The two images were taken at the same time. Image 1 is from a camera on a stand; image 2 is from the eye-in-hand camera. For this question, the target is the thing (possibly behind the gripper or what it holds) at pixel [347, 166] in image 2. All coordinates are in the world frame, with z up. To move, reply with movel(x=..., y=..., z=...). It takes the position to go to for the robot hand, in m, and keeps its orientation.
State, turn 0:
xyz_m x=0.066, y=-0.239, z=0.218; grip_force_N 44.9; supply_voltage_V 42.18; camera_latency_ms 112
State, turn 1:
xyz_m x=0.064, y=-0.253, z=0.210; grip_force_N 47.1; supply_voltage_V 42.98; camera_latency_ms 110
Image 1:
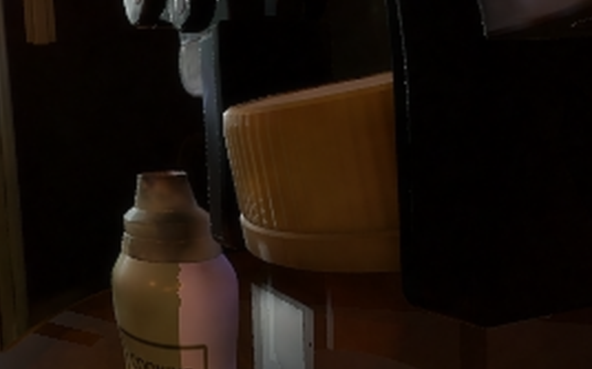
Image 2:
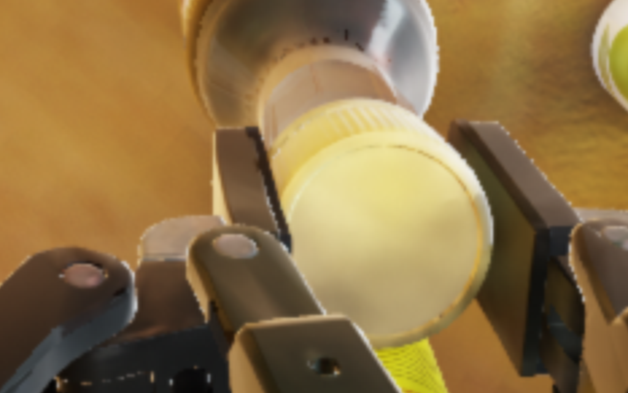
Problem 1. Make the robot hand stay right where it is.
movel(x=0.064, y=-0.253, z=0.210)

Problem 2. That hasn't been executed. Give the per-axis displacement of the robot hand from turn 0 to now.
x=-0.002, y=-0.014, z=-0.008

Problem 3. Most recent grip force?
47.1 N
